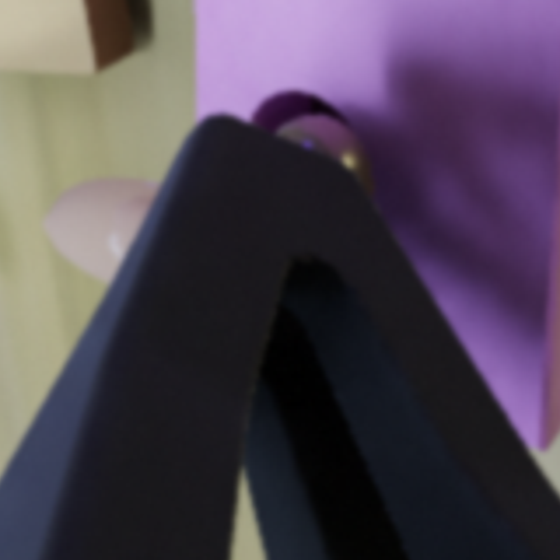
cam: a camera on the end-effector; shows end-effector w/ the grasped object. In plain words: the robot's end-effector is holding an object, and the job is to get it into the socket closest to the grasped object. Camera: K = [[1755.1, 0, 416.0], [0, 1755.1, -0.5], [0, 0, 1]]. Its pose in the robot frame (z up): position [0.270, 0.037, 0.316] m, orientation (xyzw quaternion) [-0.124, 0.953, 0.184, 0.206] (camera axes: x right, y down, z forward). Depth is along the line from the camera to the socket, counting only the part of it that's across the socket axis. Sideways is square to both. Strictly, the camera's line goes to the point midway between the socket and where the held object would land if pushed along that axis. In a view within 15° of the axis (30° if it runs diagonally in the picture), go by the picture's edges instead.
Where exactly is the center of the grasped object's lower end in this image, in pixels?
(325, 177)

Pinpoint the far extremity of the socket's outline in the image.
(263, 184)

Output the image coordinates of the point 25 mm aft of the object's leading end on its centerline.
(121, 237)

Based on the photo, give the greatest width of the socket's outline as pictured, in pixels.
131 px

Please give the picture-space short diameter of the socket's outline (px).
103 px

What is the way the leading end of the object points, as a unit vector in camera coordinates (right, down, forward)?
[0.58, -0.10, 0.81]

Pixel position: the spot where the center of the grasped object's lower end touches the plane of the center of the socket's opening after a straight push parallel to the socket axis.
(340, 165)

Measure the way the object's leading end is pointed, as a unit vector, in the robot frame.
[-0.20, 0.14, -0.97]

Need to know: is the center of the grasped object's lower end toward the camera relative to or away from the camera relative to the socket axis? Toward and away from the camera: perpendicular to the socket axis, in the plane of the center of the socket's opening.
toward

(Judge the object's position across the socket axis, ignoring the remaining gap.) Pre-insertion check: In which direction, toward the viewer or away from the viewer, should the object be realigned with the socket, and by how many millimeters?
Away from the viewer, 2.4 mm

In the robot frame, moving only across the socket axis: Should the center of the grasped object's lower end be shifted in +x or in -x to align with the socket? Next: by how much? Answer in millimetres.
+x, 3.7 mm

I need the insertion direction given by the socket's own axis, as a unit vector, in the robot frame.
[0.00, 0.00, -1.00]

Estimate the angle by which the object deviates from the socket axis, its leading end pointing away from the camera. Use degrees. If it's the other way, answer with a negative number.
0

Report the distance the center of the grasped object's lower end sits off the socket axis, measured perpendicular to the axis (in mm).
3.7 mm

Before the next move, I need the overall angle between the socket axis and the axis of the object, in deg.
14°
